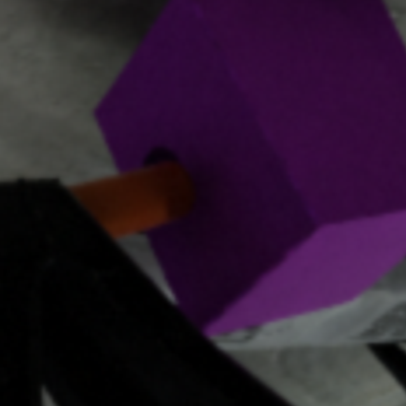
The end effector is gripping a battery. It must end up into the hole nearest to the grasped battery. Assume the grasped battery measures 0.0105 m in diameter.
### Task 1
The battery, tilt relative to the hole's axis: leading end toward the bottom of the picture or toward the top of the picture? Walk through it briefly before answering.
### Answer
Leading end at (177, 188)
10 mm back along its center line: (134, 201)
If it were straight, that would be at (130, 191)
The difference has a component of 9.6 px toward the bottom of the picture
At about 5.84 px/mm, that's 9.6 / 5.84 = 1.6 mm
Its rear end leans asin(1.6 / 10) = 9° that way, so its leading end points toward the top of the picture
=> Up

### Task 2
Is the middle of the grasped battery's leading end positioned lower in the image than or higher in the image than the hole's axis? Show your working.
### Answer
Leading end at (177, 188), hole at (161, 181)
Gap along the axis ≈ 2.0 mm
Pushed straight in, it lands at (186, 188)
Its miss has a component of 8.4 px toward the bottom of the picture
Scale that way ≈ 5.46 px/mm
Offset = 8.4 / 5.46 = 1.5 mm
=> Lower

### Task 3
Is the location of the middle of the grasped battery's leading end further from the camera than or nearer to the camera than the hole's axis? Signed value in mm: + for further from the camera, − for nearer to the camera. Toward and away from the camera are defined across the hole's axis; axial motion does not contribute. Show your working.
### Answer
Leading end at (177, 188), hole at (161, 181)
Gap along the axis ≈ 2.0 mm
Pushed straight in, it lands at (186, 188)
Its miss has a component of 24.0 px nearer to the camera
Scale that way ≈ 3.41 px/mm
Offset = 24.0 / 3.41 = 7.0 mm
=> -7.0
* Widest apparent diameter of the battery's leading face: 59 px
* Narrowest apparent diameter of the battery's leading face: 39 px
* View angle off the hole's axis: 53 degrees
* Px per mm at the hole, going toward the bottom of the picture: 5.4
